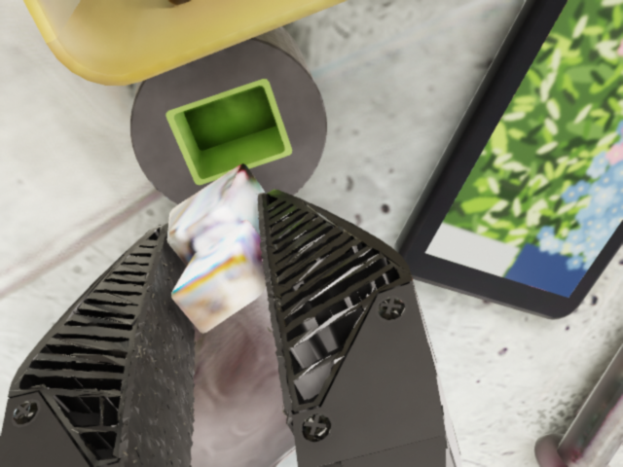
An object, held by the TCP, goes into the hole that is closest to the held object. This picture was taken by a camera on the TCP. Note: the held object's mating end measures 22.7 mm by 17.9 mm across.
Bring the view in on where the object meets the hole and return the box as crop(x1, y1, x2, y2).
crop(20, 10, 370, 360)
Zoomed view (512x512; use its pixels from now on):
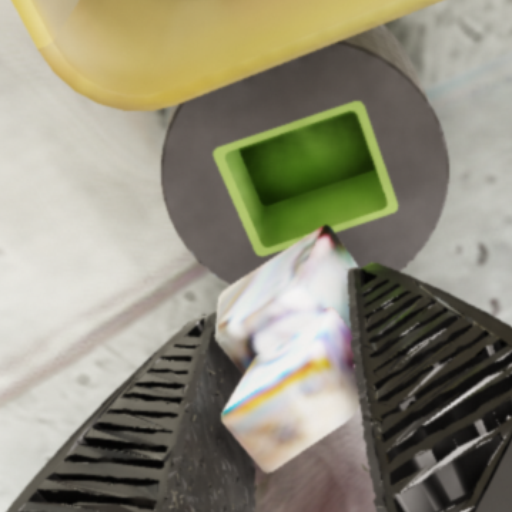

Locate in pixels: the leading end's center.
x=302, y=297

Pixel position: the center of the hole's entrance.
x=308, y=181

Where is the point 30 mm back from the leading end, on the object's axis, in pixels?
x=313, y=370

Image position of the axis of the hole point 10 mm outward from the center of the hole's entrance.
x=310, y=202

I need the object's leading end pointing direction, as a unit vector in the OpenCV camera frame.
[-0.16, -0.38, 0.91]

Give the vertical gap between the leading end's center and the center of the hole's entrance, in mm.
22.0 mm

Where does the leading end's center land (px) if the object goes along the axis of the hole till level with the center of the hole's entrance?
x=297, y=242

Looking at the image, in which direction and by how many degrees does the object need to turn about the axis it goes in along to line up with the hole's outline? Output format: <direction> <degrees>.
clockwise 13.8

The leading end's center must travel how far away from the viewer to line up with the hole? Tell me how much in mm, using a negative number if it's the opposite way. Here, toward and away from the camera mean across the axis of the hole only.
-12.2

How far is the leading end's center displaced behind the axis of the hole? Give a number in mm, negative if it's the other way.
12.2

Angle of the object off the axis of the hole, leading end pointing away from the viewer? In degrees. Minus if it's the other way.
7.2

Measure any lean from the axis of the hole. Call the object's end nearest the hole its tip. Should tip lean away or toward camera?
toward

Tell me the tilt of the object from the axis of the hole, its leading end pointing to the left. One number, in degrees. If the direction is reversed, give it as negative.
1.4

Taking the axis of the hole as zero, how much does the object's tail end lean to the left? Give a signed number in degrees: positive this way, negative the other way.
-1.4

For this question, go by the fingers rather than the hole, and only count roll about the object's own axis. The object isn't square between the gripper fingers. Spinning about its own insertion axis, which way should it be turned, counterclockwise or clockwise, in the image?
clockwise

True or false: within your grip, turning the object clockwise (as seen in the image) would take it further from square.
False
